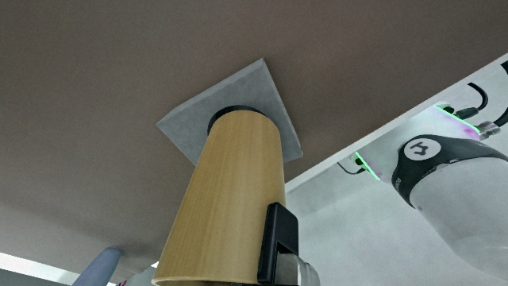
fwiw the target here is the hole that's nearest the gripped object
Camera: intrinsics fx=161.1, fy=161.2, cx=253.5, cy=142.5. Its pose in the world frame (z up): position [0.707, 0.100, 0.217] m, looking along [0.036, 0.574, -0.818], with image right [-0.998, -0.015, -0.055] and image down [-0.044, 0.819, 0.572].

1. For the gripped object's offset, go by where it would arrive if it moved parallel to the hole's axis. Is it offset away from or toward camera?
Toward
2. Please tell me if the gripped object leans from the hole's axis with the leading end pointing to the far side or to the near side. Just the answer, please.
Near side
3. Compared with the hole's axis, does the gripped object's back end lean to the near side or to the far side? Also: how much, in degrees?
Far side, 8 deg
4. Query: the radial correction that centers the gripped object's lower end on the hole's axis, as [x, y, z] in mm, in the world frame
[5.8, 2.9, 0.0]
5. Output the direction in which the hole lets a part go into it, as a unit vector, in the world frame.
[0.00, 0.00, -1.00]
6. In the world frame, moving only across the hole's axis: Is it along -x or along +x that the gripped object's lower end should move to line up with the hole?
+x
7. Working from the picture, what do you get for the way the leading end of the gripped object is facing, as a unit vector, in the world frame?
[0.01, -0.13, -0.99]
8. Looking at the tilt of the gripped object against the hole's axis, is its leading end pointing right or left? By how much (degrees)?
Left, 2 deg
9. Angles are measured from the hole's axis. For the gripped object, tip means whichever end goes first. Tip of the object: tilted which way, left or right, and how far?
2° to the left
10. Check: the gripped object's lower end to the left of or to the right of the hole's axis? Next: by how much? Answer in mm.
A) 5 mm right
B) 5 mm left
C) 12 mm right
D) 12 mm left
A
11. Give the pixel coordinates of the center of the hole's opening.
(241, 137)
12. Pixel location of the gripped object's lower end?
(245, 139)
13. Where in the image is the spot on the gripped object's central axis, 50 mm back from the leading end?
(240, 173)
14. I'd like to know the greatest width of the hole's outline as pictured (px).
69 px
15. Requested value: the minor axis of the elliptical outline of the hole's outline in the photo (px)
58 px
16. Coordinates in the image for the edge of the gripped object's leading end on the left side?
(211, 133)
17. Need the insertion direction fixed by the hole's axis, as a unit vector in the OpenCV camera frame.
[0.05, -0.57, 0.82]
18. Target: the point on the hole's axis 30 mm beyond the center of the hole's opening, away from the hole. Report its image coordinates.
(237, 153)
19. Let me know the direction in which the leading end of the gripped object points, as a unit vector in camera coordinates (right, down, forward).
[0.05, -0.68, 0.73]
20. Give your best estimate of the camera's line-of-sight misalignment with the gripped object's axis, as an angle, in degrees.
42 deg
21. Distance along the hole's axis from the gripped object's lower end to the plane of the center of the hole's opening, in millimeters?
7 mm
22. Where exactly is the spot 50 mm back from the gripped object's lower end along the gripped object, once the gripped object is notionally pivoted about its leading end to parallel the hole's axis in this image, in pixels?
(240, 169)
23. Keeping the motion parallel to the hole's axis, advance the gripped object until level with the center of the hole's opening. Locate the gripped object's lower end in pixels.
(245, 136)
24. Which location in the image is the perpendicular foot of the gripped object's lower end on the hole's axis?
(240, 140)
